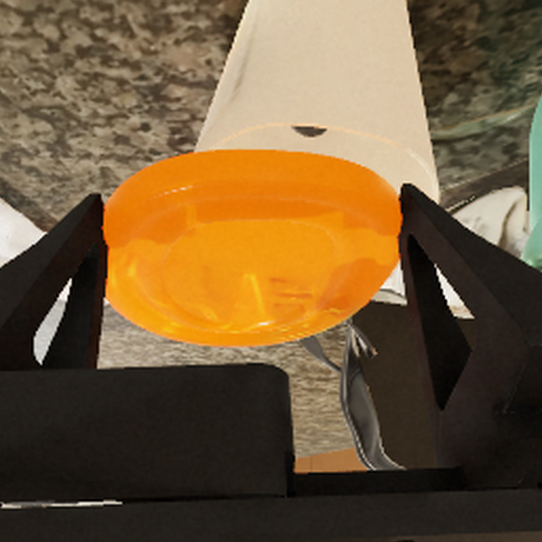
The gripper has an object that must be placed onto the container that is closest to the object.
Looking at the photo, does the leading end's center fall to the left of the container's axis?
yes
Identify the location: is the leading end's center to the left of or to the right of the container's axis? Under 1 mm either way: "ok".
left
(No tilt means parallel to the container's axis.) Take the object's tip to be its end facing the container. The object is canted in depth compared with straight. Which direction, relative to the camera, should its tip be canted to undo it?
Away from the camera
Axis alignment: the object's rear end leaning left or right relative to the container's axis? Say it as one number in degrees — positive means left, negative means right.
-7
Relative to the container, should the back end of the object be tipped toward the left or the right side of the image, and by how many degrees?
Toward the left side, 7 degrees
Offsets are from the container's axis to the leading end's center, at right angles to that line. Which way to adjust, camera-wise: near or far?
Far.
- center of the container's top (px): (293, 237)
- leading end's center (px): (242, 262)
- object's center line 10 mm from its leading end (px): (242, 288)
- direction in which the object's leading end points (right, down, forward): [-0.03, -0.90, 0.44]
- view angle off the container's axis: 56°
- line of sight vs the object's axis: 64°
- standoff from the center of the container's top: 15.8 mm
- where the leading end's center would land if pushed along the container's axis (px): (246, 226)
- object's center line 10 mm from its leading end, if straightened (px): (239, 287)
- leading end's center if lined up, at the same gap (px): (291, 274)
